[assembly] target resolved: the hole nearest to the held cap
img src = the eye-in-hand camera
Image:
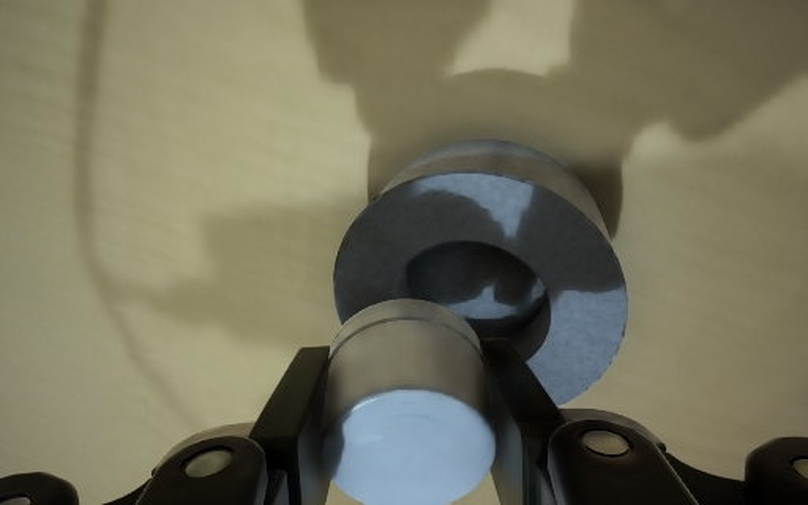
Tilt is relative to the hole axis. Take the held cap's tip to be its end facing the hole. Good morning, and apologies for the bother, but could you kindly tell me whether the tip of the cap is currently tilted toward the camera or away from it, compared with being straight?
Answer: Away
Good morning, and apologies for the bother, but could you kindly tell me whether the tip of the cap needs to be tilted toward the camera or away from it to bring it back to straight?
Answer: Toward
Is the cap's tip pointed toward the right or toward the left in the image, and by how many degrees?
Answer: Toward the left, 15°
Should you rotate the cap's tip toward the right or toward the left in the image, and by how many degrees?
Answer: Toward the right, 15°
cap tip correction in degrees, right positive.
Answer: 15
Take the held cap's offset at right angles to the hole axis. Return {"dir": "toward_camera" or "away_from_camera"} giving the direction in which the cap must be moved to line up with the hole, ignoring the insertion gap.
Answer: {"dir": "toward_camera"}
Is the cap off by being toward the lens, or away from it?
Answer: Away from the lens, 8 mm.
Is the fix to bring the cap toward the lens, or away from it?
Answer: Toward the lens, 8 mm.
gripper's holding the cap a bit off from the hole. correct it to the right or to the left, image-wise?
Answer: to the right
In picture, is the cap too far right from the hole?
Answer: No
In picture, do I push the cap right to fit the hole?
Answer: Yes
